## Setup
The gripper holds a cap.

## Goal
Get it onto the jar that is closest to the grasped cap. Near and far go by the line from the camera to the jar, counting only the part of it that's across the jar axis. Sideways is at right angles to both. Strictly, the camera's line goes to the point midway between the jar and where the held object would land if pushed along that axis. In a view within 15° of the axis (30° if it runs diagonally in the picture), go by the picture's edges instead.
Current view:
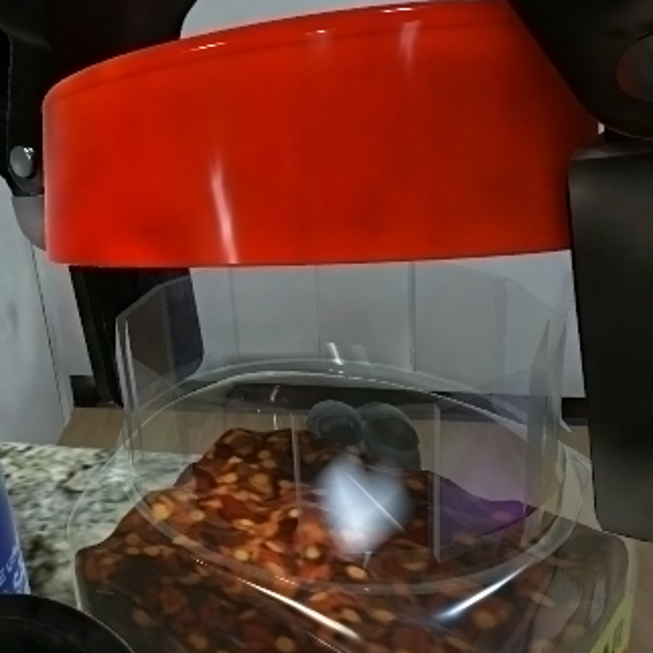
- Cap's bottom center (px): (277, 250)
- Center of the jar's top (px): (306, 317)
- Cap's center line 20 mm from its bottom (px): (275, 88)
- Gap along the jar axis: 11.5 mm
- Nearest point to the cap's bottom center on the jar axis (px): (302, 236)
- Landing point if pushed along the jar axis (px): (283, 333)

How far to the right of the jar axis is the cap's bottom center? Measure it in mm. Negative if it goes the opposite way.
-2.8

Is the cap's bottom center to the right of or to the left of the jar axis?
Left

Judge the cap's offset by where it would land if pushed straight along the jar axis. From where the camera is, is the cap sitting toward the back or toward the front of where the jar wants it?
front

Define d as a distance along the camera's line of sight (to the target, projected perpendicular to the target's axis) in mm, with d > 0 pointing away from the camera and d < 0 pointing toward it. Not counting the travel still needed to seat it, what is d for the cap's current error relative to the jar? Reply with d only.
-4.6

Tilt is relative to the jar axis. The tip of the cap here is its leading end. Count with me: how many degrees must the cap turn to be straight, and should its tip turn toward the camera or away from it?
17 degrees, away from the camera.

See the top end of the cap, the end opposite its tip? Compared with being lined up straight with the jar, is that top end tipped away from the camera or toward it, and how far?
Away from the camera, 17 degrees.
